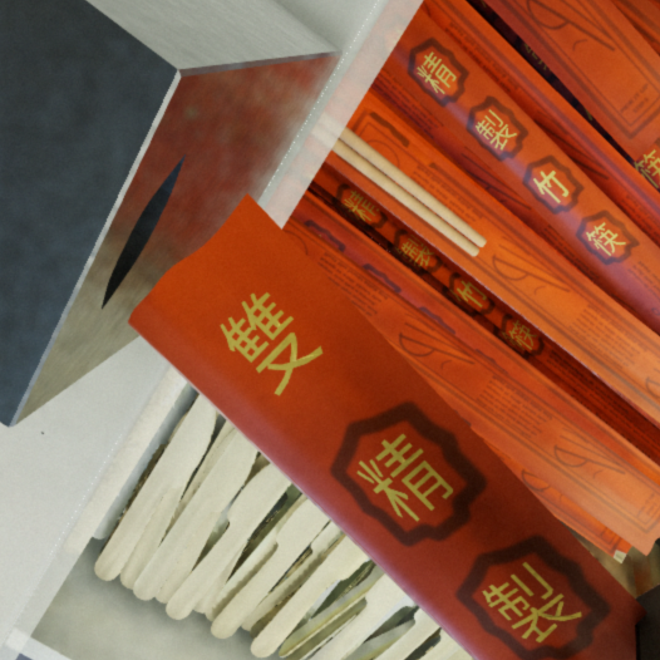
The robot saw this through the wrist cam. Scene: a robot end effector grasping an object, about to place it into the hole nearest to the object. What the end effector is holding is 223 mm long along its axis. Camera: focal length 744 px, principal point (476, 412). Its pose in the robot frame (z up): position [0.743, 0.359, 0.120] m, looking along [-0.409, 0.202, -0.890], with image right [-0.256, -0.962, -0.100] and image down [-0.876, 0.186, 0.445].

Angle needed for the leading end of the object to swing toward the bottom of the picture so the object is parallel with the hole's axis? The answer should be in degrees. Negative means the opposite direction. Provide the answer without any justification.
11
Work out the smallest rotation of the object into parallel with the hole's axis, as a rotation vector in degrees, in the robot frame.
[4, -4, 9]
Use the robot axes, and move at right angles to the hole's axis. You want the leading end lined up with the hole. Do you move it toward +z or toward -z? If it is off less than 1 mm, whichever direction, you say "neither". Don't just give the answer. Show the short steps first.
Move toward the bottom of the picture ≈ 0.7 mm, along [-0.55, 0.69, 0.47]
Move away from the viewer ≈ 15.7 mm, along [-0.30, 0.37, -0.88]
z: 0.7 × 0.47 + 15.7 × -0.88 = -13.5 mm
Answer: -z
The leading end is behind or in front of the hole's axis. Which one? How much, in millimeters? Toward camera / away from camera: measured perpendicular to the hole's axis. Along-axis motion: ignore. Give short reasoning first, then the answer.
Leading end at (180, 258), hole at (140, 236)
Gap along the axis ≈ 10.1 mm
Pushed straight in, it lands at (114, 211)
Its miss has a component of 35.7 px toward the viewer
Scale that way ≈ 2.27 px/mm
Offset = 35.7 / 2.27 = 15.7 mm
Answer: 15.7 mm in front
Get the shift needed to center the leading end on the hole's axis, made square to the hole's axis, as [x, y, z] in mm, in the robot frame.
[-5.0, 6.3, -13.5]
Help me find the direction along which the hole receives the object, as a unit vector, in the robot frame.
[0.78, 0.62, 0.00]
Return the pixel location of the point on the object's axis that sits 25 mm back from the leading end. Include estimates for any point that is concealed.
(313, 391)
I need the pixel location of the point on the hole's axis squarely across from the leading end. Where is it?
(197, 276)
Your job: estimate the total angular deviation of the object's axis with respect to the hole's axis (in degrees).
11
